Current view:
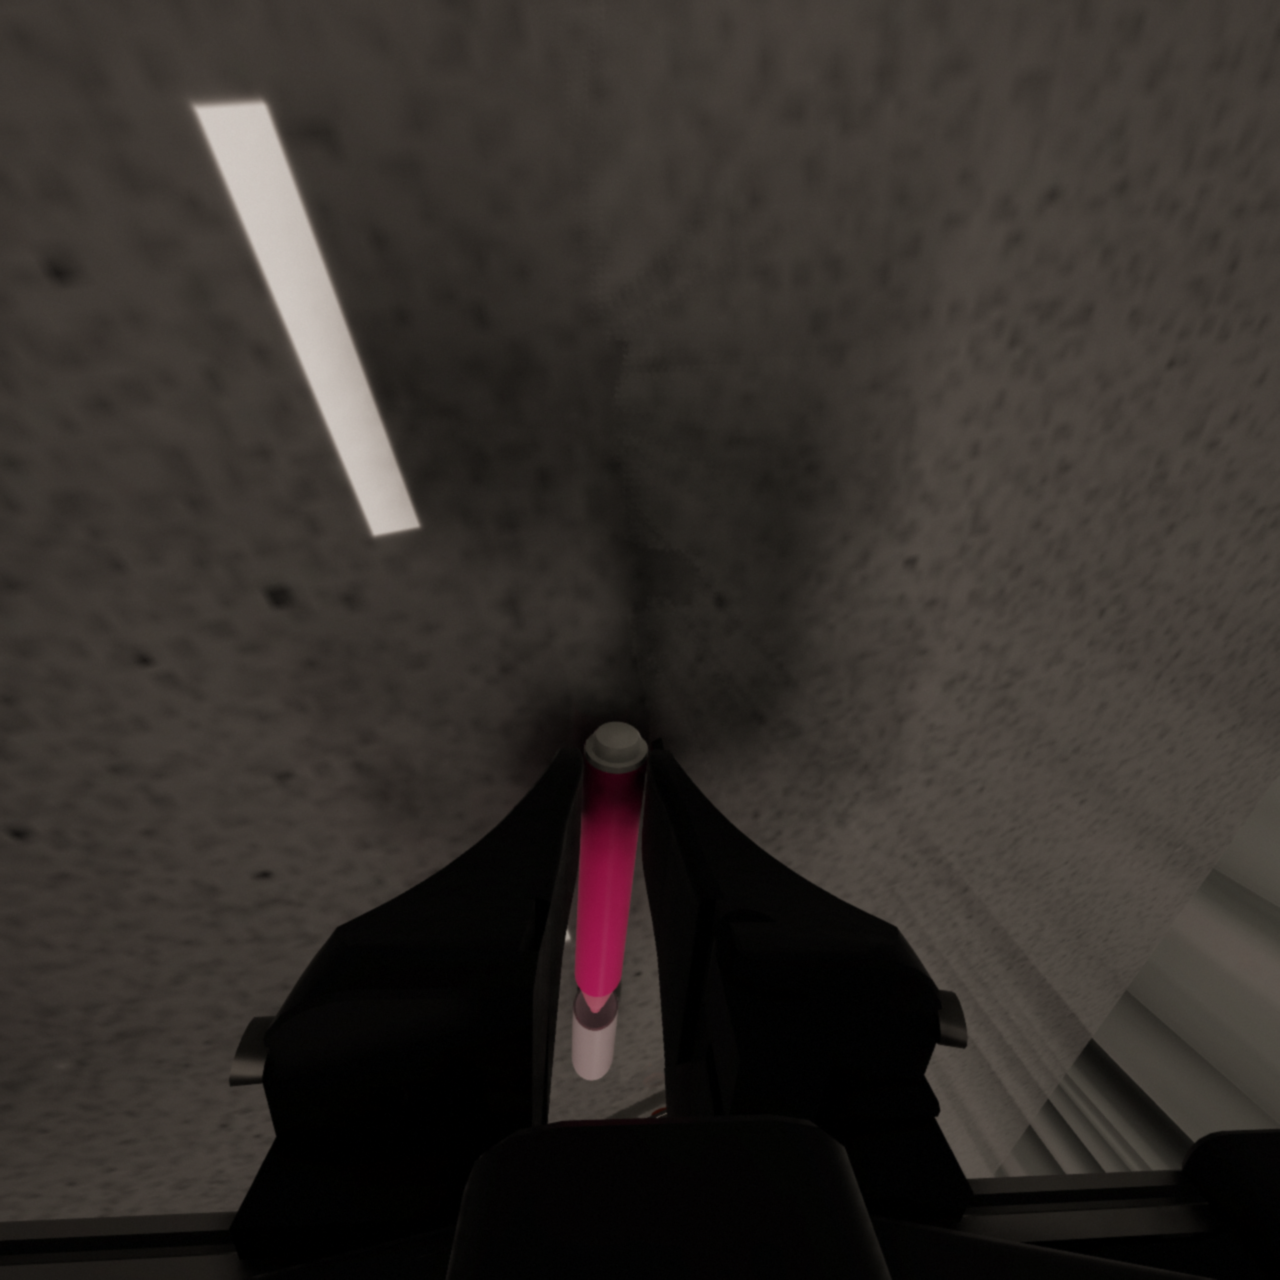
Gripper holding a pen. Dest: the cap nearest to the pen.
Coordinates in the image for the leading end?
[595, 1008]

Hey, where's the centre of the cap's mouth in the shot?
[595, 1004]

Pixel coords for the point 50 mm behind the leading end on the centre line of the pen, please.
[602, 918]

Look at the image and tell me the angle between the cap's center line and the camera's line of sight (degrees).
26°

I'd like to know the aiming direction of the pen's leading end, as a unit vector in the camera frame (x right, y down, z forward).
[-0.09, 0.89, 0.44]

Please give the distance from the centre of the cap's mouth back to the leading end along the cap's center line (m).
0.0013 m

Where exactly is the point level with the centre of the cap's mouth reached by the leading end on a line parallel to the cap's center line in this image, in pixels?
[595, 1010]

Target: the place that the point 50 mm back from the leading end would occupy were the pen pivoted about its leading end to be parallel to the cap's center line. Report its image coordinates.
[601, 918]

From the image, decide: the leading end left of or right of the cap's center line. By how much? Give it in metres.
Left, 0.0001 m

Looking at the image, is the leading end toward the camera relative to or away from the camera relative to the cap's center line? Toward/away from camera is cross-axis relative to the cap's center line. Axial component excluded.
Toward

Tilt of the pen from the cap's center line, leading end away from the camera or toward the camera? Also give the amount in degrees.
0°

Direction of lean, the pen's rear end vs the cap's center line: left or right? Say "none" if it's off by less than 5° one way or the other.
none

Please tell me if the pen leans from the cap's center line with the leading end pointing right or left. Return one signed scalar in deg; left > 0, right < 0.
0
